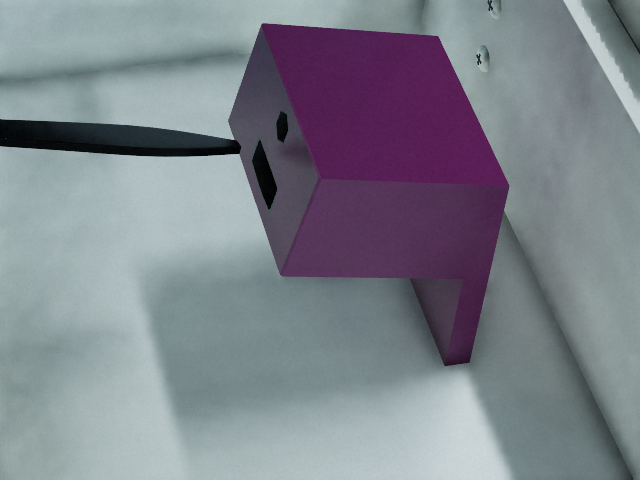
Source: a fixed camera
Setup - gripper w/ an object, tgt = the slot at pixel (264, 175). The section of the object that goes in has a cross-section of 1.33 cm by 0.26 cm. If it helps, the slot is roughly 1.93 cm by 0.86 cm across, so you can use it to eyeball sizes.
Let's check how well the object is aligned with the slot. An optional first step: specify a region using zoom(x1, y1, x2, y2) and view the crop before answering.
zoom(70, 60, 310, 300)
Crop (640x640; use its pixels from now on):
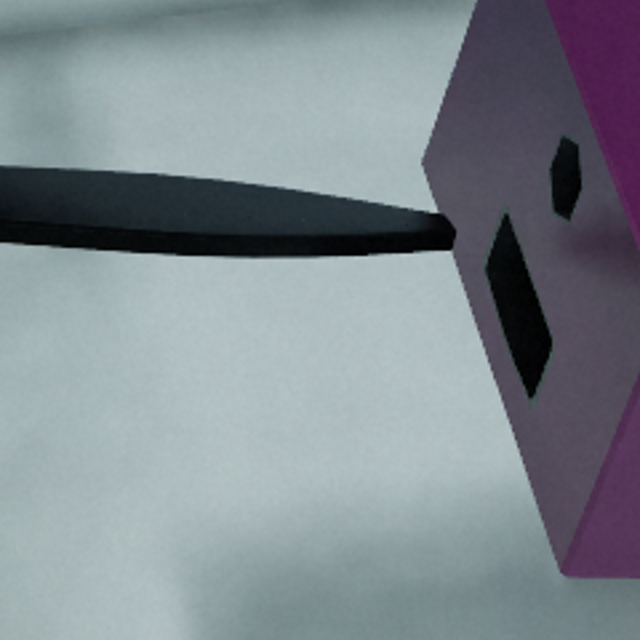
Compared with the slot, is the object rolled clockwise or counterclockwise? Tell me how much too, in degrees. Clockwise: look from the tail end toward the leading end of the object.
counterclockwise, 15°
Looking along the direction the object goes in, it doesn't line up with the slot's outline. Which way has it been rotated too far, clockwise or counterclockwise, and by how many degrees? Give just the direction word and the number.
counterclockwise 15
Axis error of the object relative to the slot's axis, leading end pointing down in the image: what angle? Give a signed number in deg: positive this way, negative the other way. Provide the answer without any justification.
0
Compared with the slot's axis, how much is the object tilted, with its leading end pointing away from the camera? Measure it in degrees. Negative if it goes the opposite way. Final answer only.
3
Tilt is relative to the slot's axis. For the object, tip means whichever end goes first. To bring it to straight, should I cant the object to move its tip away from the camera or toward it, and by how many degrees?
Tip toward the camera, 3°
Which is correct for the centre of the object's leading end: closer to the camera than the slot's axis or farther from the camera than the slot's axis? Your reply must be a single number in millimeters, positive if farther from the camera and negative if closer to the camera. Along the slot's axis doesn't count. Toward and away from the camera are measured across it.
1.6
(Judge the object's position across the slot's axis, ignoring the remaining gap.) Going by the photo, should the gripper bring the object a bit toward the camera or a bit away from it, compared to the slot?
A bit toward the camera, 1.6 mm.
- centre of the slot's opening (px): (517, 307)
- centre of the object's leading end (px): (450, 232)
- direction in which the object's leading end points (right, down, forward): [0.90, 0.03, 0.44]
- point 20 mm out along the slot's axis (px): (324, 300)
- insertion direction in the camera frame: [0.92, 0.02, 0.39]
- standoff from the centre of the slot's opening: 6.8 mm
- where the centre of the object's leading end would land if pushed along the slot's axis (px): (515, 235)
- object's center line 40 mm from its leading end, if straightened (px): (52, 215)
